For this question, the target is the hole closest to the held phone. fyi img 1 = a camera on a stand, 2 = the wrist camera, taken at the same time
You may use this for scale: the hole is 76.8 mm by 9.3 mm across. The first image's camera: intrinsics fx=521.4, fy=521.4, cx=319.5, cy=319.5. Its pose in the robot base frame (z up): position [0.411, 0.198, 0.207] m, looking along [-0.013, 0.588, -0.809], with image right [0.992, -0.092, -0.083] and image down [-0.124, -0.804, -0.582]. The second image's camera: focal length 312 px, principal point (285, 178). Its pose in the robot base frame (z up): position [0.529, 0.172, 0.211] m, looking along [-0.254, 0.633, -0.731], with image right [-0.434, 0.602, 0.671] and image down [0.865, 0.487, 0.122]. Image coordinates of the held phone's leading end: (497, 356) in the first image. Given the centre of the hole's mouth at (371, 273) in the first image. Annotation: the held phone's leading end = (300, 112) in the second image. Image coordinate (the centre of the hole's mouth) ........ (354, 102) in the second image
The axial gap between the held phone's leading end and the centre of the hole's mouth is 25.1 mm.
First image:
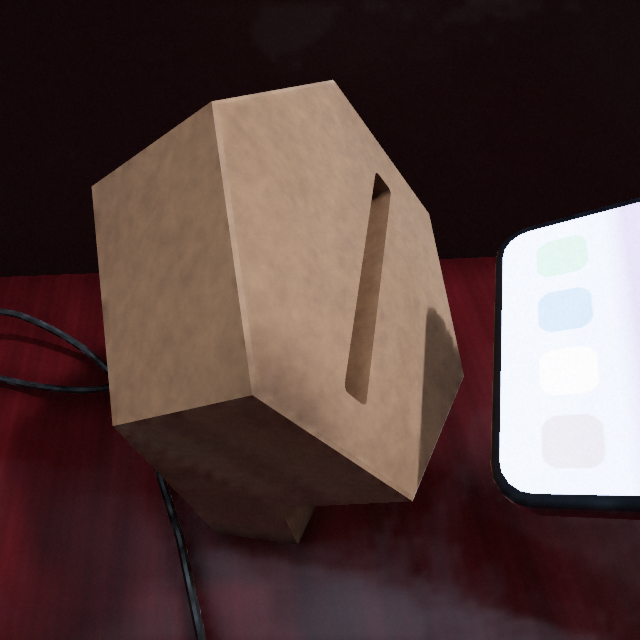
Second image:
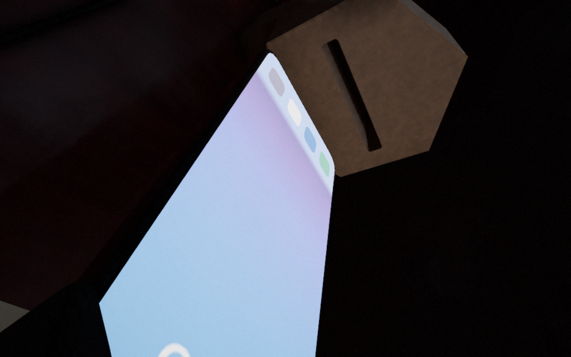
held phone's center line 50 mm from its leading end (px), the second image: (282, 170)
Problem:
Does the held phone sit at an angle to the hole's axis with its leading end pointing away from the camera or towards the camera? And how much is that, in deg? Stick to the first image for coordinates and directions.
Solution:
away, 1.1°
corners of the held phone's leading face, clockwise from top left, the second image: (260, 58), (274, 50), (334, 158), (321, 162)
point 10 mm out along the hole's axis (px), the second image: (355, 110)
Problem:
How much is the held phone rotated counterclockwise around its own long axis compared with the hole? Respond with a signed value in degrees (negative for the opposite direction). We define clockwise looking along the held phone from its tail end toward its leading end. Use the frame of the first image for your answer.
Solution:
1.6
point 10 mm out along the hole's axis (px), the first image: (403, 262)
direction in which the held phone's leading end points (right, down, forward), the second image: [0.18, -0.63, 0.75]
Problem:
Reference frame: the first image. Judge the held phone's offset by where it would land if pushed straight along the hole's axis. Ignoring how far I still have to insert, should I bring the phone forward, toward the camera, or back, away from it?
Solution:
I should bring it forward.
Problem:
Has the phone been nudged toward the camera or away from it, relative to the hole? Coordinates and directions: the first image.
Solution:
Away from it
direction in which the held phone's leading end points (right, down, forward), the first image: [-0.79, 0.17, 0.58]
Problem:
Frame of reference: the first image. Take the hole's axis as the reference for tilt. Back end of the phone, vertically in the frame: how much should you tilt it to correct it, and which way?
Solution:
3.9°, up
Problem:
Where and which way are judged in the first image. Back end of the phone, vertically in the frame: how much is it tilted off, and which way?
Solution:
3.9°, down
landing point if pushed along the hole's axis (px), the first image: (409, 374)
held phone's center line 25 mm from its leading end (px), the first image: (607, 342)
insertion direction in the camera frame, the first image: [-0.79, 0.24, 0.56]
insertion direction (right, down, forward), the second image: [0.13, -0.67, 0.73]
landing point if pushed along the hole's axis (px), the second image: (304, 90)
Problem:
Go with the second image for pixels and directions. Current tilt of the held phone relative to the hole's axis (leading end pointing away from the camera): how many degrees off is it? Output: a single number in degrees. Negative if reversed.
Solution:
2.6
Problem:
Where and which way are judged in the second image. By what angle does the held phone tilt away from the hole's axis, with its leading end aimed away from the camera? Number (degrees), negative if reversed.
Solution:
2.6
